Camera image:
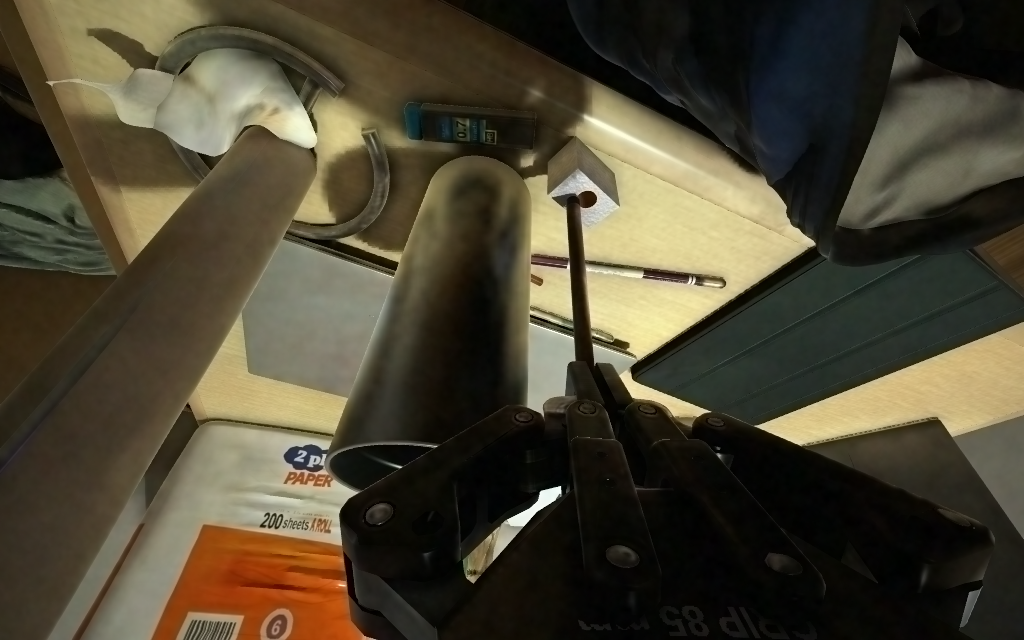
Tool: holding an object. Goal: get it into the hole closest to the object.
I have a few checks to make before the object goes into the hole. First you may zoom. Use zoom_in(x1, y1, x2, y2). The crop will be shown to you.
zoom_in(510, 160, 610, 260)
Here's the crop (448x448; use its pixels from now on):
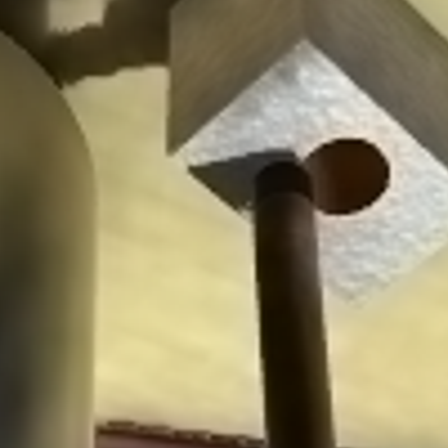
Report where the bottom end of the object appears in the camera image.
(280, 181)
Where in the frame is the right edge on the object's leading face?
(311, 177)
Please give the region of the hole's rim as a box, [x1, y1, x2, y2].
[298, 138, 390, 215]
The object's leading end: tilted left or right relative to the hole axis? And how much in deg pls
left, 1 degree
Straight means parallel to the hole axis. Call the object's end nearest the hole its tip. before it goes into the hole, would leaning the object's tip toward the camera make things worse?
yes
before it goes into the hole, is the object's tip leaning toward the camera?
yes
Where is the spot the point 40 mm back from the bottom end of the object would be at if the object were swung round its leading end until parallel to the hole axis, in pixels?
(290, 388)
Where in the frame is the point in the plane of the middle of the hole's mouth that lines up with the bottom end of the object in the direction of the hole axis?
(280, 172)
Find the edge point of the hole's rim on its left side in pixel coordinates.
(298, 182)
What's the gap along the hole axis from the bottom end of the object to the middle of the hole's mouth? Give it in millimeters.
2 mm
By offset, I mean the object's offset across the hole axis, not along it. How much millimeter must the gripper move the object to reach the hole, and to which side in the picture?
8 mm to the right
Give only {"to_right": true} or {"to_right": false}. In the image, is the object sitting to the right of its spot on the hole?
{"to_right": false}
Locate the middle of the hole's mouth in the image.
(343, 177)
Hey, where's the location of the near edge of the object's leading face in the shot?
(278, 156)
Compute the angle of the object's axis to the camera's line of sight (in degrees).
39 degrees
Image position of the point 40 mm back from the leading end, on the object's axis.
(297, 407)
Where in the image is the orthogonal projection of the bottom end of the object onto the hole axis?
(344, 186)
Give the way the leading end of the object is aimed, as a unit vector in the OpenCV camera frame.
[0.04, -0.82, 0.57]
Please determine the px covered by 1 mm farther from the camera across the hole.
6.6
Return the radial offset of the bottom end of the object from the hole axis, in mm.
8 mm
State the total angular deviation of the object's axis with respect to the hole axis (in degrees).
5 degrees
